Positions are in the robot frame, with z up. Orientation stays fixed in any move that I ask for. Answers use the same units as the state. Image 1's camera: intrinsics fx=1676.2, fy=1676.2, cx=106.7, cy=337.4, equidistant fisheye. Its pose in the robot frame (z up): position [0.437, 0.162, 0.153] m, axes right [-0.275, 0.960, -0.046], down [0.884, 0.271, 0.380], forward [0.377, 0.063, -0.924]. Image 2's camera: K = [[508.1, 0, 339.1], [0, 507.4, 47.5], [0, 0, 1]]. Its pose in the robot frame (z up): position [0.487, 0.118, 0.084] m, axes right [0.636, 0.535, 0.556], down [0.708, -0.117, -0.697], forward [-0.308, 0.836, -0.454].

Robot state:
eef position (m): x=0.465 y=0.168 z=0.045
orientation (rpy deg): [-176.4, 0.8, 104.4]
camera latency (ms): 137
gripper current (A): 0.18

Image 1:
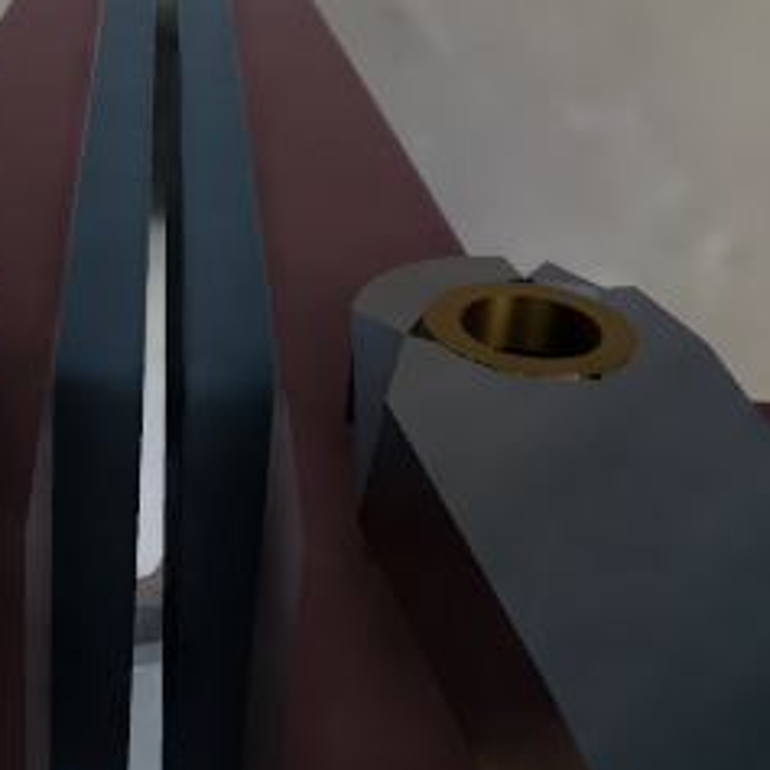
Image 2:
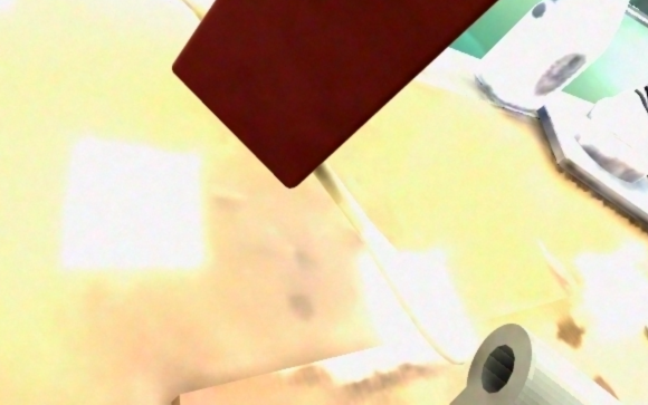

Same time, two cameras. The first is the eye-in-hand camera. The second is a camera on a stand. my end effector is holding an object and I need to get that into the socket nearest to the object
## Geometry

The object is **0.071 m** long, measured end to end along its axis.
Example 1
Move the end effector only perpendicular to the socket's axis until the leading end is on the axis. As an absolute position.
x=0.465 y=0.168 z=0.048
